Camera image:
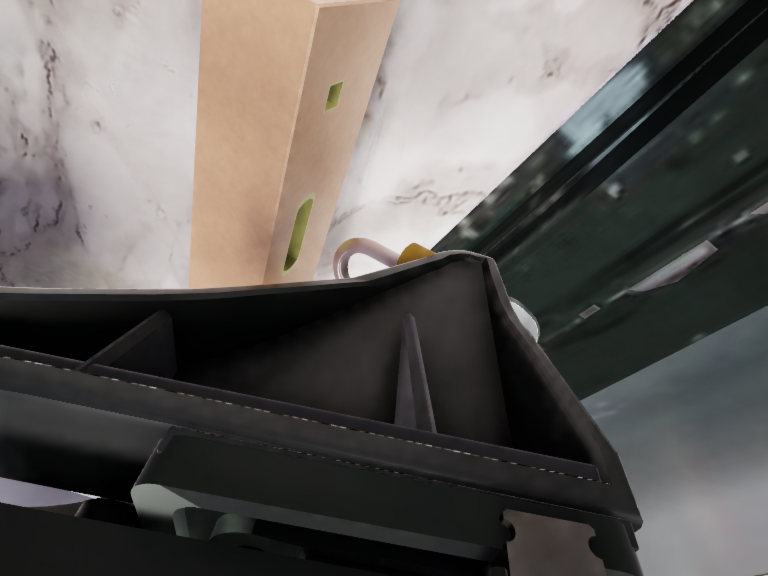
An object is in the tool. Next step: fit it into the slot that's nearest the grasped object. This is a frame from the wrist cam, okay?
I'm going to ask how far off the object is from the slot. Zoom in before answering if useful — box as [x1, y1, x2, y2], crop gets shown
[260, 140, 420, 300]
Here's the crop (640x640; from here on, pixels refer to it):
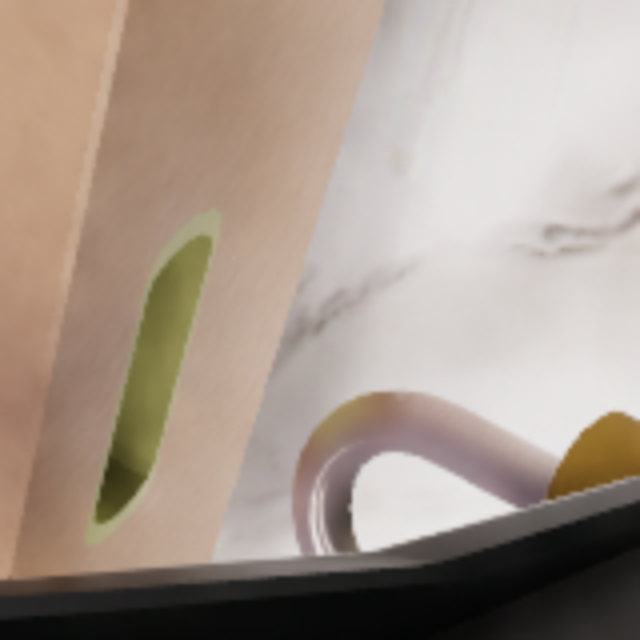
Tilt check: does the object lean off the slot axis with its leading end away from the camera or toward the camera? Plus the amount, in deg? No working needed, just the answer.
away, 14°
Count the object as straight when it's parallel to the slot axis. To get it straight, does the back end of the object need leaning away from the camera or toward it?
Away from the camera
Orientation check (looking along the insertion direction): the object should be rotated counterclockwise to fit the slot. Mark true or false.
True
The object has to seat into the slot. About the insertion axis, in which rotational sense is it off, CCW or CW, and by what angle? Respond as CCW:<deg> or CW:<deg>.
CW:3
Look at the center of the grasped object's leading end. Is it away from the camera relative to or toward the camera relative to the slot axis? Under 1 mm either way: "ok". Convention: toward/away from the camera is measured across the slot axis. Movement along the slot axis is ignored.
ok
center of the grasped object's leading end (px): (299, 471)
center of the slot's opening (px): (151, 386)
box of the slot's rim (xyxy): [93, 235, 211, 524]
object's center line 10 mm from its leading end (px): (395, 525)
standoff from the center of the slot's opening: 14.6 mm
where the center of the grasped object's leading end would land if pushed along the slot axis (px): (152, 384)
